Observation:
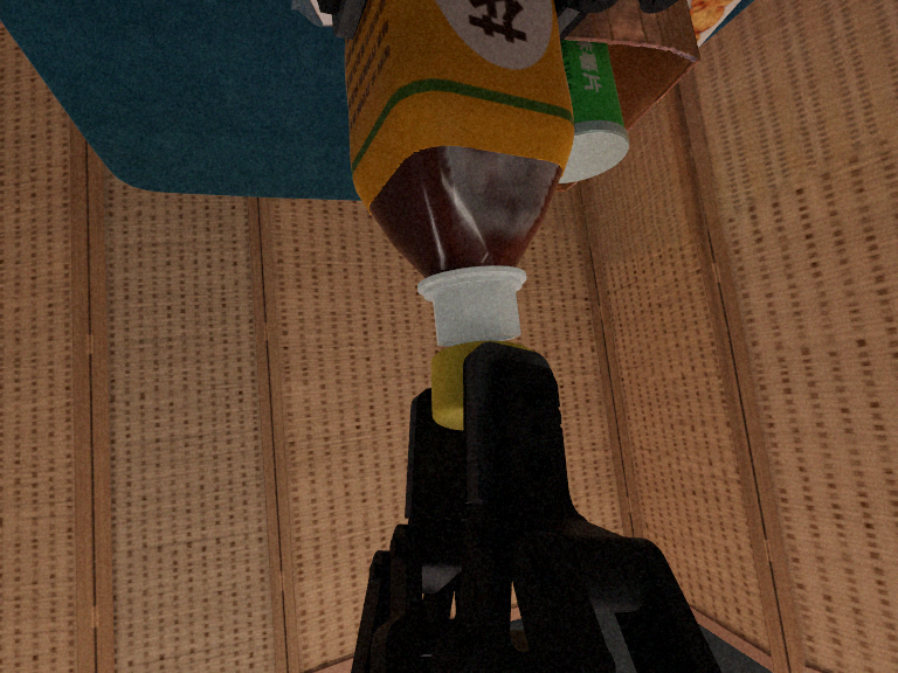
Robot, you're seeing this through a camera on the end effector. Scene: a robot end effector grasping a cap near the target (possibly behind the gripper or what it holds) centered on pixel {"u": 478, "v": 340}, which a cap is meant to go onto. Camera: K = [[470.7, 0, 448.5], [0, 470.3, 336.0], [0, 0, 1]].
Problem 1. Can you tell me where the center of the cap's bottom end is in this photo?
(483, 361)
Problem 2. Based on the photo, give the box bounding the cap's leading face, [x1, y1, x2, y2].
[430, 340, 536, 379]
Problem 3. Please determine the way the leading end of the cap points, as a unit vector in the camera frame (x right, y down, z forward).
[-0.03, -0.91, 0.42]
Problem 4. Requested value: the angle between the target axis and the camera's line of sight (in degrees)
84°
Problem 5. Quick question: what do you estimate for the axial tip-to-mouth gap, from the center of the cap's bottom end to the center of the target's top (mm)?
6.3 mm
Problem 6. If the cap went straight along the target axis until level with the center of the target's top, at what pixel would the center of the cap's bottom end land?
(480, 340)
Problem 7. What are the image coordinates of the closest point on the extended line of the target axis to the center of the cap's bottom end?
(480, 361)
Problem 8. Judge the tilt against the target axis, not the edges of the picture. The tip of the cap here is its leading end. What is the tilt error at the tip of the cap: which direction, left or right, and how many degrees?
Right, 3°
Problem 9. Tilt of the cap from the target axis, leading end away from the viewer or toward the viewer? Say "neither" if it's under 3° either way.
away
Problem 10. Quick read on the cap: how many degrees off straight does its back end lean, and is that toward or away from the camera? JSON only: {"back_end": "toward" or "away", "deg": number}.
{"back_end": "toward", "deg": 18}
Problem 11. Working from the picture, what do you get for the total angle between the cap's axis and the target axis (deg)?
18°
